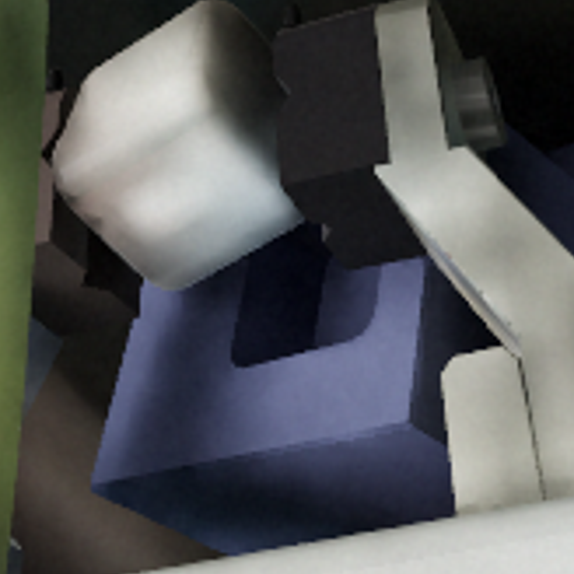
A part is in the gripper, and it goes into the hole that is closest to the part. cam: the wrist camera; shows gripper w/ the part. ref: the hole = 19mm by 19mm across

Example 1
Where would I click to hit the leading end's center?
(255, 206)
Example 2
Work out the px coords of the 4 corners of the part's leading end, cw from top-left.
(198, 193), (335, 111), (323, 222), (170, 308)
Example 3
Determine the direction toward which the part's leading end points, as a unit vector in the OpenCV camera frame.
[0.60, 0.71, 0.36]
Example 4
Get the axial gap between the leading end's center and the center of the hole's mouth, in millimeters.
9.0 mm
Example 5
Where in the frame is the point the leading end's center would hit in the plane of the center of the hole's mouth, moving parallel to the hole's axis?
(319, 249)
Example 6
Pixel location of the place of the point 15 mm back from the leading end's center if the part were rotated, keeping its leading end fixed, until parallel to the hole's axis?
(138, 128)
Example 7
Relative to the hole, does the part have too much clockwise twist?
No.
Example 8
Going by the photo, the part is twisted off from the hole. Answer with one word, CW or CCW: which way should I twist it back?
CW
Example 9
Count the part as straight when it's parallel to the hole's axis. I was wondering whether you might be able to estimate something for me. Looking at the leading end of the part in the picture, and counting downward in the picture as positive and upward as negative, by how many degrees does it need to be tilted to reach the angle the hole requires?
-11°
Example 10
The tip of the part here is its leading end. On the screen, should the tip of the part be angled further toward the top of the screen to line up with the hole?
Yes
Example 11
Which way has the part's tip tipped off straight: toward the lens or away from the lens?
Toward the lens, by 7°.
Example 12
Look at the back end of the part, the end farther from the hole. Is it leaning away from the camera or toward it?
Away
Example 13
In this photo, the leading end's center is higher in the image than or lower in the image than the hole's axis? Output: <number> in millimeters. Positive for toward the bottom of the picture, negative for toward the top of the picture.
-1.6
